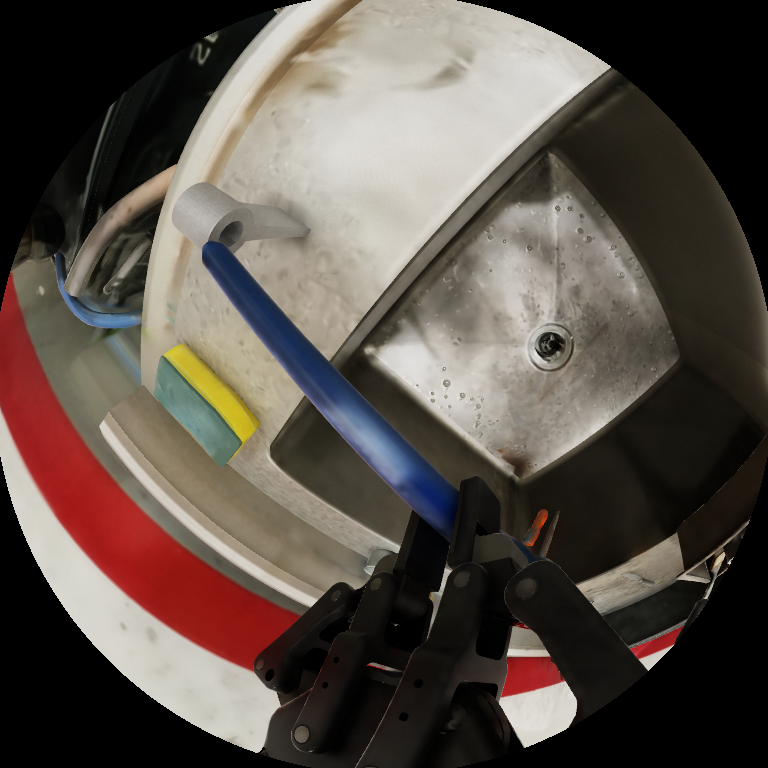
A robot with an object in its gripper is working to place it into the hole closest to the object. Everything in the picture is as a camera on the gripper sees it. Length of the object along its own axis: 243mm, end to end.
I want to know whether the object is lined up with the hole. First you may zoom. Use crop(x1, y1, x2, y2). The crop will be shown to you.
crop(110, 200, 290, 380)
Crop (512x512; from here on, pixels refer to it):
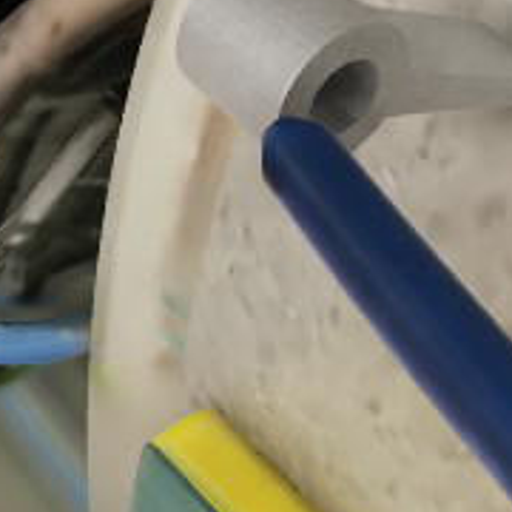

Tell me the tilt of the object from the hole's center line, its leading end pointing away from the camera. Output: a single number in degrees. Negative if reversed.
-3

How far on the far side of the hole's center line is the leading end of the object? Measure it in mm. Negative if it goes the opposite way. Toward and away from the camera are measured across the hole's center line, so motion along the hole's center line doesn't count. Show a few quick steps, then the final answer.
Leading end at (278, 132), hole at (344, 98)
Gap along the axis ≈ 2.4 mm
Pushed straight in, it lands at (268, 123)
Its miss has a component of 43.4 px toward the camera
Scale that way ≈ 4.44 px/mm
Offset = 43.4 / 4.44 = 9.8 mm
So: -9.8

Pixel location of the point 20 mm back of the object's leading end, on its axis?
(362, 238)

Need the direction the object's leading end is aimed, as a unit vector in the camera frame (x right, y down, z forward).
[-0.65, -0.74, -0.19]

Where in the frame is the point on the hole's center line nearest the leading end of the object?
(355, 106)
